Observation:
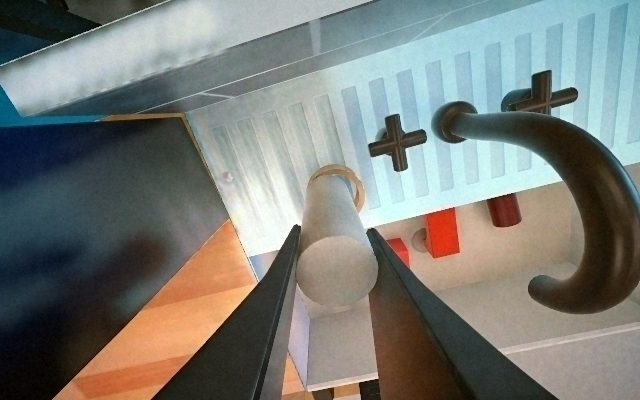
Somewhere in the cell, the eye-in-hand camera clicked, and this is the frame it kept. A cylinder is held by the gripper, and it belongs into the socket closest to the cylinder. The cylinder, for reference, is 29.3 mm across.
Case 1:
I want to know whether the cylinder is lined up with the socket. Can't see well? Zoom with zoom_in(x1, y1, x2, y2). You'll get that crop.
zoom_in(250, 150, 400, 300)
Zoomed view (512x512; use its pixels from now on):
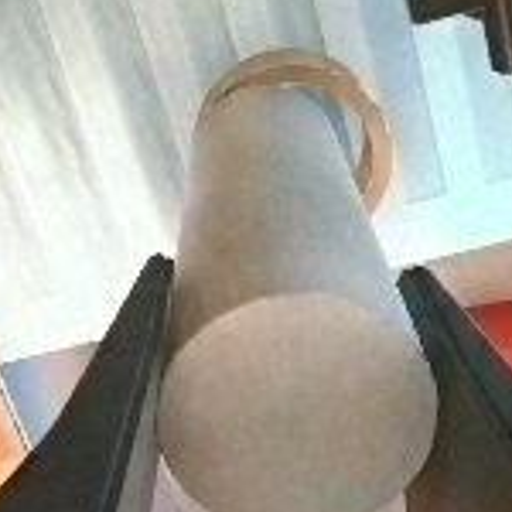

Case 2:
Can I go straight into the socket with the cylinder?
No. Move the cylinder 5 mm right and 2 mm away from the camera. Then guide it straight in.

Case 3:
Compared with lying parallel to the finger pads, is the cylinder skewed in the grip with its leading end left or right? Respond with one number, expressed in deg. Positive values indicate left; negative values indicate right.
0
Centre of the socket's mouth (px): (291, 163)
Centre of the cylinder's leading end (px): (263, 156)
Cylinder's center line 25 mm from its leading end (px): (269, 201)
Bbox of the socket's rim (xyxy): [210, 83, 373, 237]
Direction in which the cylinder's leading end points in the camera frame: [-0.01, -0.32, 0.95]
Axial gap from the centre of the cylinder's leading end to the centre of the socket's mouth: 0 mm
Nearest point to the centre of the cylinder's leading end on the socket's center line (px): (291, 163)
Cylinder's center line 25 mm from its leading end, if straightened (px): (267, 203)
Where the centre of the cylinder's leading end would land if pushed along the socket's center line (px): (263, 155)
